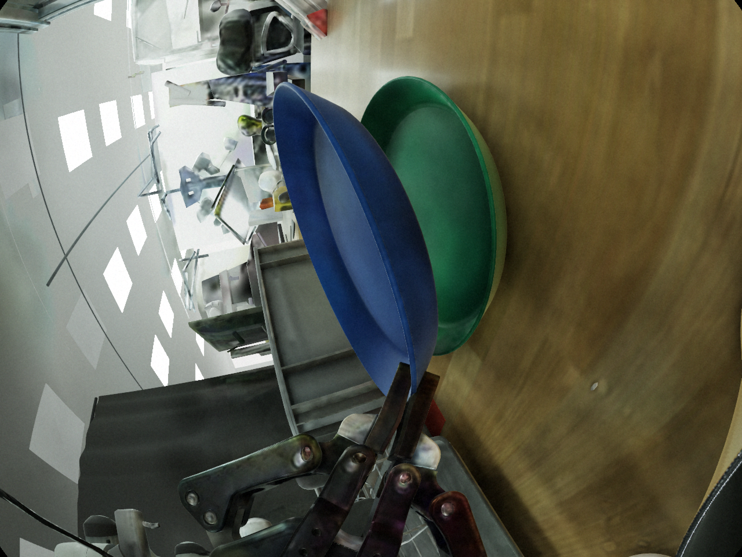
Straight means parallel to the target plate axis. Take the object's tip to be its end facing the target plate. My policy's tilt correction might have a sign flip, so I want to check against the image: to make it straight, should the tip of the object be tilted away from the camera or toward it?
The tip should be tilted away from the camera.

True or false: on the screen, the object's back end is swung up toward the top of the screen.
False

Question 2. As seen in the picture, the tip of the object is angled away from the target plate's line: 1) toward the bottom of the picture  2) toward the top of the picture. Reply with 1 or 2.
2

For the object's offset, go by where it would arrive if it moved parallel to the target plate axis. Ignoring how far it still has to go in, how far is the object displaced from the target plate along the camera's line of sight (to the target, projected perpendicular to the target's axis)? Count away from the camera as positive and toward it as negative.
-19.5 mm

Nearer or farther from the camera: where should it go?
farther

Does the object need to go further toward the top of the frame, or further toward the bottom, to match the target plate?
Further toward the top

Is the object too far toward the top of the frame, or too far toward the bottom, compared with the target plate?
Too far toward the bottom

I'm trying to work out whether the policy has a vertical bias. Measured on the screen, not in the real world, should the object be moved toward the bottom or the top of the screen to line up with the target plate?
Top
